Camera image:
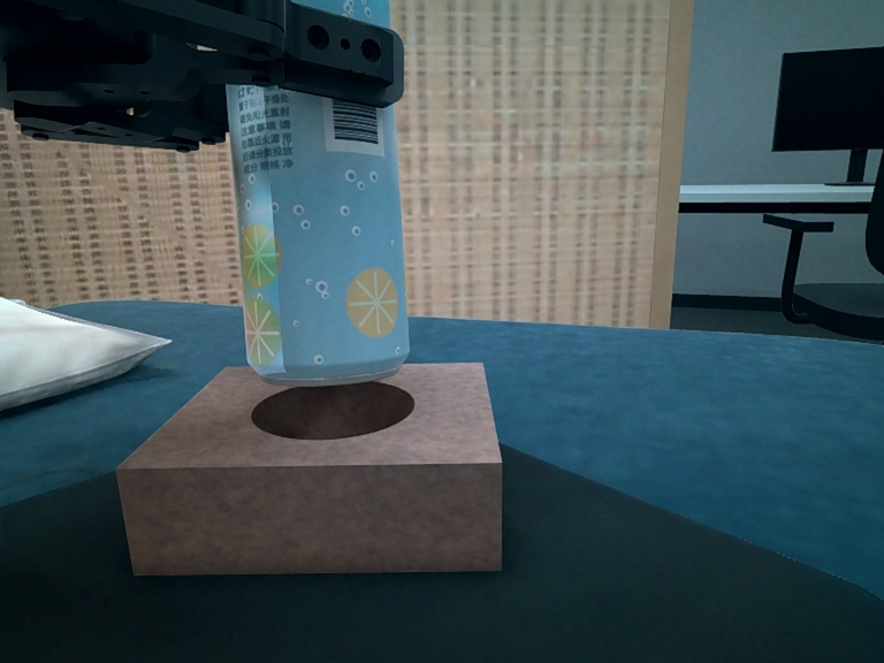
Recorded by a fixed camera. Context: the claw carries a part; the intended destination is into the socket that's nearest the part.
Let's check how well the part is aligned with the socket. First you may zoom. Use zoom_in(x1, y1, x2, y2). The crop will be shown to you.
zoom_in(70, 0, 600, 530)
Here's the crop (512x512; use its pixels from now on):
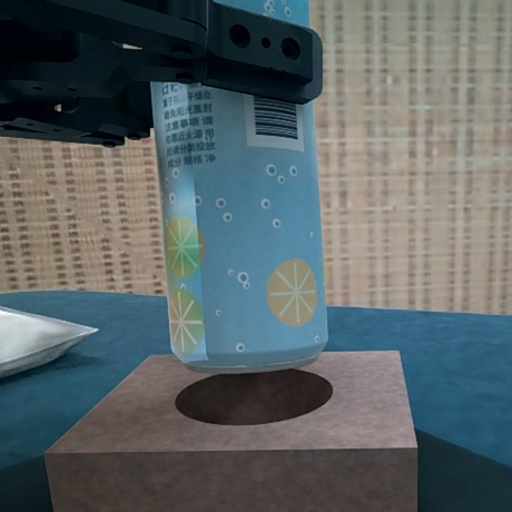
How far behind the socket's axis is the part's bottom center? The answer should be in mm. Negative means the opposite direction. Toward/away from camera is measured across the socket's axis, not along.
0
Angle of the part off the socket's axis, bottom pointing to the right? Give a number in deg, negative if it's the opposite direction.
-1
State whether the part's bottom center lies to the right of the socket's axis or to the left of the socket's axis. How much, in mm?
0 mm
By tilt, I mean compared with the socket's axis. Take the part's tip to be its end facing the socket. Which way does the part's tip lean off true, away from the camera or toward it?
Toward
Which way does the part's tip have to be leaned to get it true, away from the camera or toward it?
Away
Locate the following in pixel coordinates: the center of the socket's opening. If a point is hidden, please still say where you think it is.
[255, 393]
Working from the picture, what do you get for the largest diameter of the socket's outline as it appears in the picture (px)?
158 px
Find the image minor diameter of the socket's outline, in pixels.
56 px
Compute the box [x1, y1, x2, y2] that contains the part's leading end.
[183, 353, 319, 374]
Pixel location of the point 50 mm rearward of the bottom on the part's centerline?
[244, 225]
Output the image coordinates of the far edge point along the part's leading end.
[251, 354]
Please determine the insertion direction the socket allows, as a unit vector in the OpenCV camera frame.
[0.02, 0.97, 0.26]
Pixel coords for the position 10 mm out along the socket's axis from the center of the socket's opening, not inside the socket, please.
[253, 367]
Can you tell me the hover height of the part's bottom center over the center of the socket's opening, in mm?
12 mm
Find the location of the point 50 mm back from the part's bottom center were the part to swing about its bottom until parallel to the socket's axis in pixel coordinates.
[243, 225]
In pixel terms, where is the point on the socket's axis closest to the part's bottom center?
[253, 363]
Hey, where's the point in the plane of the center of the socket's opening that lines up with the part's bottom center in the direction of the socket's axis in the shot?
[254, 392]
